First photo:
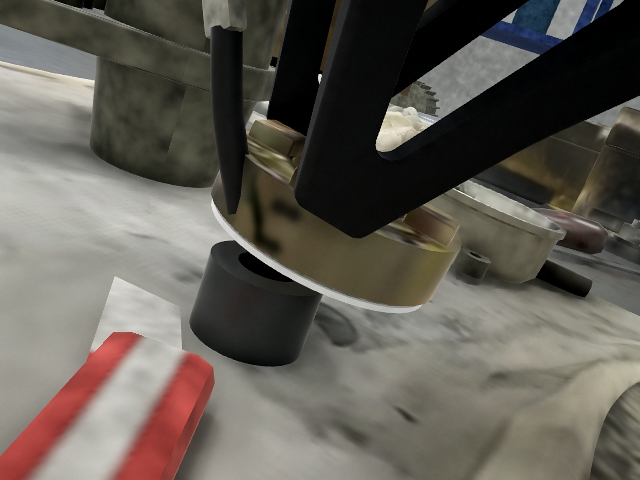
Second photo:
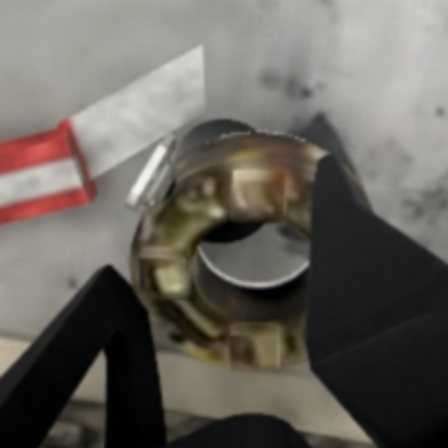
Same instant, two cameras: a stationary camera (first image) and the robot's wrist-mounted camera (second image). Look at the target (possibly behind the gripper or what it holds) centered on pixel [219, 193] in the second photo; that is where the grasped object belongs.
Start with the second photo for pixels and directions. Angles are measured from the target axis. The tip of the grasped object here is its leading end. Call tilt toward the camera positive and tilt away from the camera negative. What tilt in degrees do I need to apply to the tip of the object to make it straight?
-6.4°

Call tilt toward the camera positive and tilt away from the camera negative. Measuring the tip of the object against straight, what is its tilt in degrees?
+6.4°

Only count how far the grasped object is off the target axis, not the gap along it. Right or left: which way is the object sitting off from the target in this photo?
right

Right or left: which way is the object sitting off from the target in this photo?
right

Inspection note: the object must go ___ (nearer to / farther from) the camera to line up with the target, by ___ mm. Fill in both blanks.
Nearer to, 6 mm

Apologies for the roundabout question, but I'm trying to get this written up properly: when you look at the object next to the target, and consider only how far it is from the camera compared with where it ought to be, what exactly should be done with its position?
Move it closer to the camera
